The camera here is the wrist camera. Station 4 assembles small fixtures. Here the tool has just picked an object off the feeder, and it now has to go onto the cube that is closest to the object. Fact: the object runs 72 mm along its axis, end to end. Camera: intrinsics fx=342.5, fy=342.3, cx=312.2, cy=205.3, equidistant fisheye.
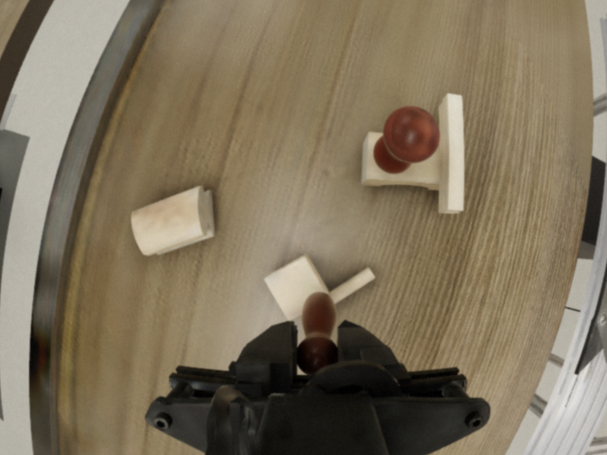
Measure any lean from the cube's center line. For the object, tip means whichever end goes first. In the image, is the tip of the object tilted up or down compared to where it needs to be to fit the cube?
up

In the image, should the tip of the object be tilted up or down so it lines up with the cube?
down

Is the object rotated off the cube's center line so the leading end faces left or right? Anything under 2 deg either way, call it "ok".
ok

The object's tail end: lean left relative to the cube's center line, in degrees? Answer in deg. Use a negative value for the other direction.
1

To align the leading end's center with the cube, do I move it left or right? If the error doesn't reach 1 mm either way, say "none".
left

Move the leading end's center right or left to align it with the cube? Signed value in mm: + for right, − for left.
-14

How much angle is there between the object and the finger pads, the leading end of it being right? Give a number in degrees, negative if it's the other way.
2

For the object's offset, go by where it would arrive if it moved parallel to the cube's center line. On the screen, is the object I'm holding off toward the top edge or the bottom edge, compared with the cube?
bottom
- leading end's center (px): (319, 305)
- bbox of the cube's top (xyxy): [263, 256, 330, 322]
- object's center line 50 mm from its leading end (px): (317, 342)
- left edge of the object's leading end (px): (304, 305)
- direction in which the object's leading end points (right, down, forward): [0.03, -0.06, 1.00]
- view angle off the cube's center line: 11 deg

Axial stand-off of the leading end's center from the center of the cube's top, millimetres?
Unclear when looking along the axis: probably 0 to 14 mm. A look from the side would settle it.
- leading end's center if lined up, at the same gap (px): (296, 290)
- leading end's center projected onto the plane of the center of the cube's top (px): (319, 304)
